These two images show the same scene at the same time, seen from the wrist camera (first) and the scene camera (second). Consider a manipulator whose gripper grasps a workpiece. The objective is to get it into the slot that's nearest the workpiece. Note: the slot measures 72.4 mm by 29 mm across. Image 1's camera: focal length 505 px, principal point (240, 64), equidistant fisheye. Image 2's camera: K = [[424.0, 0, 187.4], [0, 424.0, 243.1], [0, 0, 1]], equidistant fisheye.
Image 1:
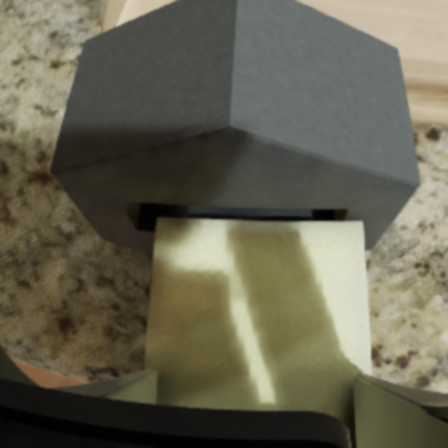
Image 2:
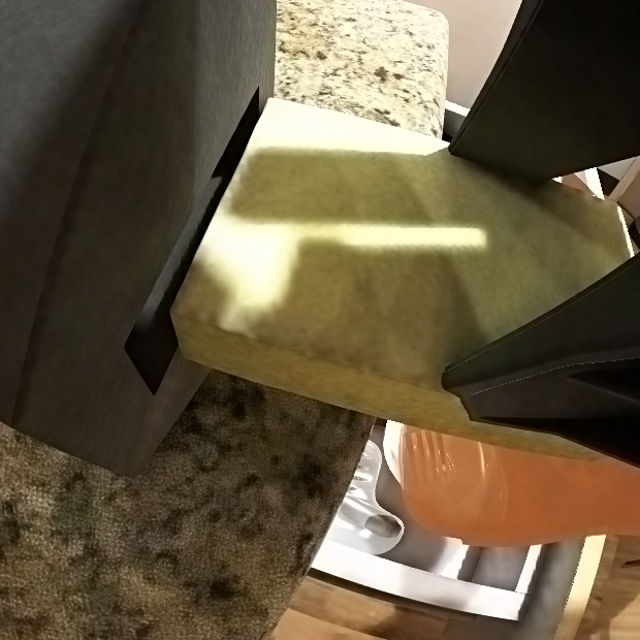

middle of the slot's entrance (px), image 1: (234, 222)
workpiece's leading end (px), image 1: (259, 231)
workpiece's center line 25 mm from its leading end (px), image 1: (258, 302)
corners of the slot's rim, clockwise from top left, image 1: (119, 200), (349, 208), (335, 237), (136, 230)
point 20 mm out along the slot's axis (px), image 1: (231, 280)
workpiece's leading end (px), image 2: (229, 213)
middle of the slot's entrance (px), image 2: (212, 227)
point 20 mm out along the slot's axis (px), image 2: (300, 251)
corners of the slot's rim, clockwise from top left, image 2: (259, 83), (257, 166), (154, 397), (123, 346)
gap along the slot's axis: 1.0 mm
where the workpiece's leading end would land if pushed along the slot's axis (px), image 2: (225, 212)
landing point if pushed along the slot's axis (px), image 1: (259, 228)
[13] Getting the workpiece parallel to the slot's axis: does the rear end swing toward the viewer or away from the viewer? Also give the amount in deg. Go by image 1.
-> 0.5° toward
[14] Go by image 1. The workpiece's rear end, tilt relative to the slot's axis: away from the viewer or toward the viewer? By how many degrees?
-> 0.5° away
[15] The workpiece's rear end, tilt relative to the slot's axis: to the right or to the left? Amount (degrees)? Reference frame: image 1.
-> 0.3° right
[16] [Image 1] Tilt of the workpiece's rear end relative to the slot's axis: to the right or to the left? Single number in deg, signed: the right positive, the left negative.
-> 0.3
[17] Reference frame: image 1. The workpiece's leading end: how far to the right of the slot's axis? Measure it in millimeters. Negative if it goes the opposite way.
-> 8.6
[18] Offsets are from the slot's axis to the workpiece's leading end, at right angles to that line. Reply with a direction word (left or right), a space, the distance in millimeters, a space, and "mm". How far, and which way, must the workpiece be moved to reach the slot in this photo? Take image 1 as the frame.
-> left 8.6 mm
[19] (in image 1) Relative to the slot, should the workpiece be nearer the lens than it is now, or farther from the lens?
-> Nearer
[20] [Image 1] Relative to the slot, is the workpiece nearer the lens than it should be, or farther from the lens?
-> Farther
